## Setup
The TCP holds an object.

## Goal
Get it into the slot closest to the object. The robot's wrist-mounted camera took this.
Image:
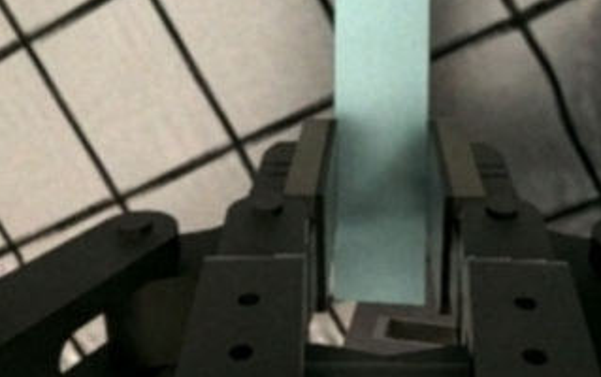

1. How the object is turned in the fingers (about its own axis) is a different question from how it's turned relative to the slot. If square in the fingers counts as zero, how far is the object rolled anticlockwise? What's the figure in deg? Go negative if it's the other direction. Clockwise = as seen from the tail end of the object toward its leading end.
-7.3
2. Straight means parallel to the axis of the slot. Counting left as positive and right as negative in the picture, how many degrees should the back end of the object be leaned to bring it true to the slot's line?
-1.7°
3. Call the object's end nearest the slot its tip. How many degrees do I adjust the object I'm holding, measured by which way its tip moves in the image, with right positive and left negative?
-1.7°
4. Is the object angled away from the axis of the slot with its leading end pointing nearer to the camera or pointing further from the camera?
Nearer
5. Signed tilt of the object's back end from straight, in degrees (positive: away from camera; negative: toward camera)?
+11.6°
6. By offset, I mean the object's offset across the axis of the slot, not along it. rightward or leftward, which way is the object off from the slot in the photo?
leftward
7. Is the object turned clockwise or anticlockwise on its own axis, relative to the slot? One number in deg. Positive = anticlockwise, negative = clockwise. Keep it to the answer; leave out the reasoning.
2.5
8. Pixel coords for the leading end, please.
(379, 299)
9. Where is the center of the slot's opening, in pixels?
(439, 334)
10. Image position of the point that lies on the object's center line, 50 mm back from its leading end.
(381, 60)
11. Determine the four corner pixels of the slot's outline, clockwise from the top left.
(388, 318), (495, 332), (494, 352), (383, 337)
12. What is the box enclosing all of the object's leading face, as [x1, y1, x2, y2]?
[333, 294, 426, 305]
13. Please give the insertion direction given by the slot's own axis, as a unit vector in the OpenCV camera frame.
[-0.02, 0.96, 0.28]
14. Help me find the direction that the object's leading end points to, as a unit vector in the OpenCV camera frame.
[-0.01, 1.00, 0.08]
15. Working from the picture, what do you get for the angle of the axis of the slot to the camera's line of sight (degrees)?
56.1°
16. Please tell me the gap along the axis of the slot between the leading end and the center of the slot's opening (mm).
7.8 mm
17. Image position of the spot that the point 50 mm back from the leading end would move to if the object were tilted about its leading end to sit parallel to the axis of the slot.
(386, 68)
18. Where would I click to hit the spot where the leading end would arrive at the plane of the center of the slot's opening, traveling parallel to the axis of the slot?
(378, 331)
